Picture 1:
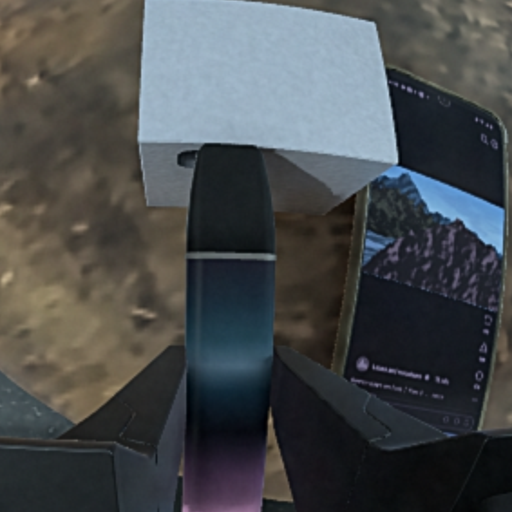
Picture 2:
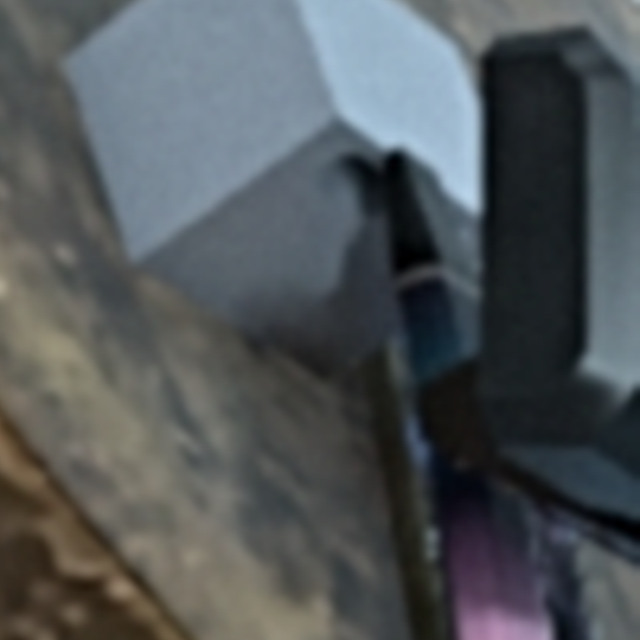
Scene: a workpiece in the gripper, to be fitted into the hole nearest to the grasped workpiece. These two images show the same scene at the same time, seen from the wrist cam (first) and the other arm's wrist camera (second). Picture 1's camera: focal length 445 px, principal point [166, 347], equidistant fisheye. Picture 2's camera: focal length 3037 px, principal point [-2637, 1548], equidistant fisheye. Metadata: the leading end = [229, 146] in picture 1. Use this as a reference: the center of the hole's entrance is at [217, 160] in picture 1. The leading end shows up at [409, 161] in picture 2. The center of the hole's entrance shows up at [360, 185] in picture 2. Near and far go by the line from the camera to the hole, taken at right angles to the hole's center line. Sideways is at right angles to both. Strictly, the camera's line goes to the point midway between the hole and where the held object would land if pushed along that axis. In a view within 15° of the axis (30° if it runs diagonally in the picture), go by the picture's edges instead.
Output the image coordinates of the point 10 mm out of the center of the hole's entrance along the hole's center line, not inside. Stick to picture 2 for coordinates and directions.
[375, 231]
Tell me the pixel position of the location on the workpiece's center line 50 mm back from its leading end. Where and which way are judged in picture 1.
[228, 350]
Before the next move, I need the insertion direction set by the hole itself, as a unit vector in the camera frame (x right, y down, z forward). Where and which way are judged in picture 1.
[0.02, -1.00, -0.04]
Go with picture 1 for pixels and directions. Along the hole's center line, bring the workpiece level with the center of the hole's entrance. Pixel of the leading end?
[229, 142]
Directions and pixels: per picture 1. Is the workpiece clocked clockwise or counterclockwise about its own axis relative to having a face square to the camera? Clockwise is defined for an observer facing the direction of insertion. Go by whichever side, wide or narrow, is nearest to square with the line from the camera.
clockwise
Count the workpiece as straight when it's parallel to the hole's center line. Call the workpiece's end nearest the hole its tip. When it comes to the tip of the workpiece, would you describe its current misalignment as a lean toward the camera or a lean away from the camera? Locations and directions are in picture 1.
Toward
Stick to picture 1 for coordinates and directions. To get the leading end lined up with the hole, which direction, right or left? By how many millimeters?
left, 3.1 mm
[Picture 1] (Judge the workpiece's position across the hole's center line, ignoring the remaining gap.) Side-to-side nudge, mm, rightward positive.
-3.1 mm
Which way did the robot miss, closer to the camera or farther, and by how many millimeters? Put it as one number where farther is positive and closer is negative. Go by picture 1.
-12.1 mm
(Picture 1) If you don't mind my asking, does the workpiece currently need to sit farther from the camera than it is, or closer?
farther
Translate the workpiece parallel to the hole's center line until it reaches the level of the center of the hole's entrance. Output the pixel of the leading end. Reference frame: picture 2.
[408, 157]
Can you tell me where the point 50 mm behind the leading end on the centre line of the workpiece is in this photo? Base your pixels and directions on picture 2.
[465, 414]
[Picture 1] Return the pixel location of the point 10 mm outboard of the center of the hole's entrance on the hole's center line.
[217, 195]
